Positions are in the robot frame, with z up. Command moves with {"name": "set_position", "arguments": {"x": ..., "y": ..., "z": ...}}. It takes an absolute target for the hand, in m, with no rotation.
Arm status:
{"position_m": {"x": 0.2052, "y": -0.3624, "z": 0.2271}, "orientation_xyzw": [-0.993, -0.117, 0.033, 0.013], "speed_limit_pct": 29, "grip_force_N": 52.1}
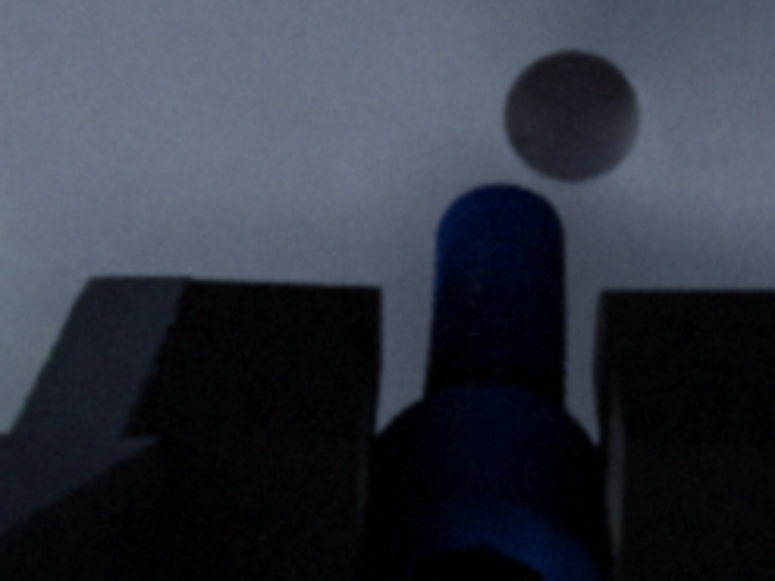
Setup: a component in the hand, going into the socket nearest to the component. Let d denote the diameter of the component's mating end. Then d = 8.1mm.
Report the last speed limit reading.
29%
